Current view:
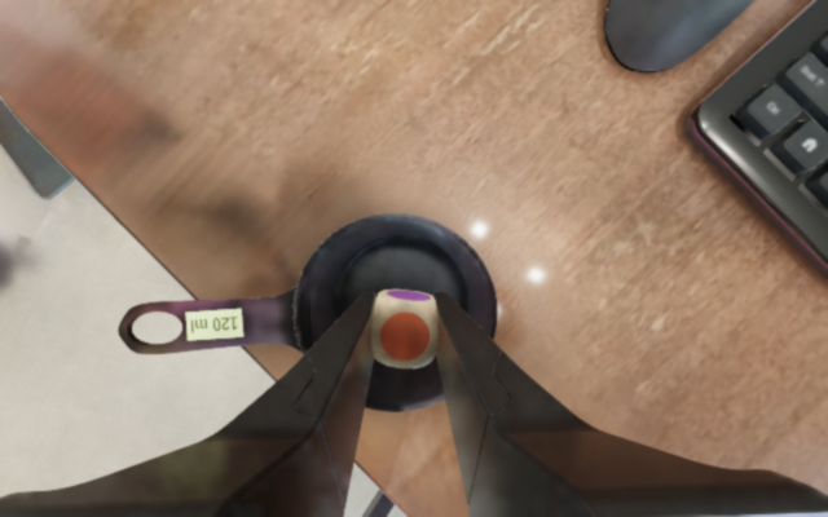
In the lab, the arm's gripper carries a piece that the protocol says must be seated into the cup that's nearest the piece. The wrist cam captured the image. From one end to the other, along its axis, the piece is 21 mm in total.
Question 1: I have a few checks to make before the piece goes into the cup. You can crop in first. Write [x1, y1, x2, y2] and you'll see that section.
[270, 80, 650, 460]
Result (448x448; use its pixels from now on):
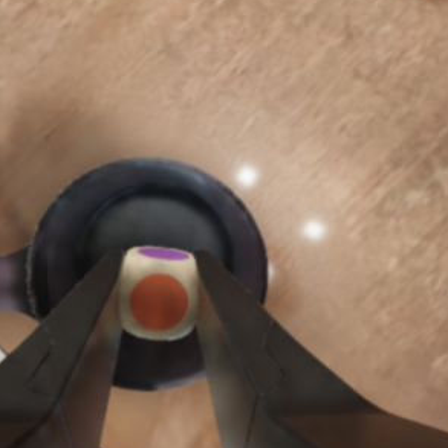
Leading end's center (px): [159, 279]
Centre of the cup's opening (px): [146, 274]
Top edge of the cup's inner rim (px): [146, 158]
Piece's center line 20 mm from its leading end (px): [159, 300]
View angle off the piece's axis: 16°
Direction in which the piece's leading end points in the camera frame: [-0.03, -0.07, 1.00]

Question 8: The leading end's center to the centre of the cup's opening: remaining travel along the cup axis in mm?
Hard to tell from nearly end-on: roughly 0 to 11 mm. A side view would help.
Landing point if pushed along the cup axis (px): [160, 274]
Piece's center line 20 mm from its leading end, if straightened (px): [154, 294]

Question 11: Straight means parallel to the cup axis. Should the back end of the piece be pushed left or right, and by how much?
Left, 3°

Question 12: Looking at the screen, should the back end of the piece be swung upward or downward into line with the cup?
upward

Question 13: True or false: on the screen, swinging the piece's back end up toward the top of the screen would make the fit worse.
False

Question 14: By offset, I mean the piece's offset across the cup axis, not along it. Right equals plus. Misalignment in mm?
5 mm

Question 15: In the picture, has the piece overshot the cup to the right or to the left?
It has overshot to the right.

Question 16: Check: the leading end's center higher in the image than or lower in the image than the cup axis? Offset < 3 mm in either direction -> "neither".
neither

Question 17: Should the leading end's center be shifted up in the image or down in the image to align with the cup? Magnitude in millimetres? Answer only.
0 mm
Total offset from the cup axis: 5 mm
